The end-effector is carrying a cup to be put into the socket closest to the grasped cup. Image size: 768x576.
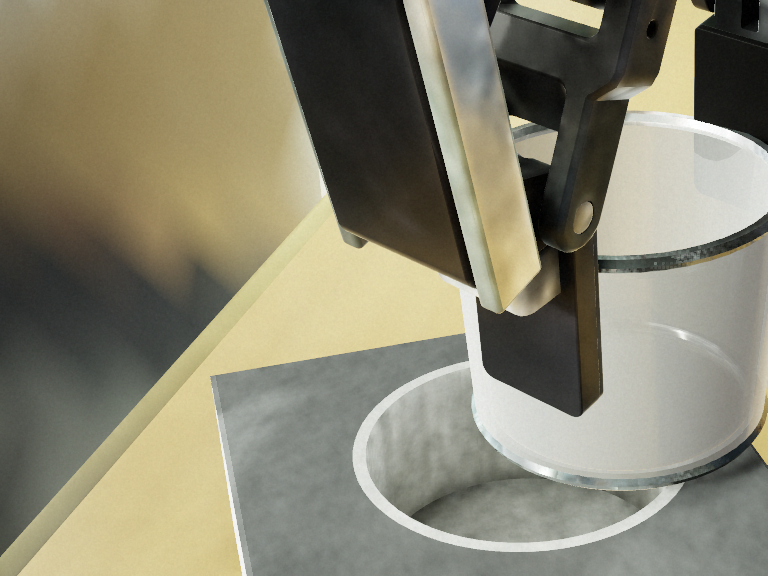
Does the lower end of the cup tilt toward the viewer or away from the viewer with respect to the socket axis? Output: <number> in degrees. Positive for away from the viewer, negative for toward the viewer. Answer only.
+1
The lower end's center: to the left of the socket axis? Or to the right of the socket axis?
right
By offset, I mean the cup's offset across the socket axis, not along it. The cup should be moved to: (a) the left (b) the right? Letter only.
a
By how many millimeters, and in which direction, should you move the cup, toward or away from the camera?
10 mm toward the camera
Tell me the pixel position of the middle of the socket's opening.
(521, 443)
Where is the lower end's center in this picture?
(617, 410)
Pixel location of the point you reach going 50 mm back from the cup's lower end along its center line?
(616, 184)
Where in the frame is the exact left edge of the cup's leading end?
(478, 412)
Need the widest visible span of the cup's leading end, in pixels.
281 px
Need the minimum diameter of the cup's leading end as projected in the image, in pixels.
158 px
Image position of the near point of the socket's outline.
(518, 542)
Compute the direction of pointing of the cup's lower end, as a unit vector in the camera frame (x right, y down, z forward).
[0.08, 0.87, 0.49]
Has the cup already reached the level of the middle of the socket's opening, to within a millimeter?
yes
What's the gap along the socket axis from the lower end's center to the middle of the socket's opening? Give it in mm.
1 mm
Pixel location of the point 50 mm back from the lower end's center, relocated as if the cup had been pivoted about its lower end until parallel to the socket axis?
(616, 183)
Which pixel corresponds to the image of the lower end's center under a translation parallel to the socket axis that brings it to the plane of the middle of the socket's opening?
(617, 414)
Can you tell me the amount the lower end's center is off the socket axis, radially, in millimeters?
21 mm
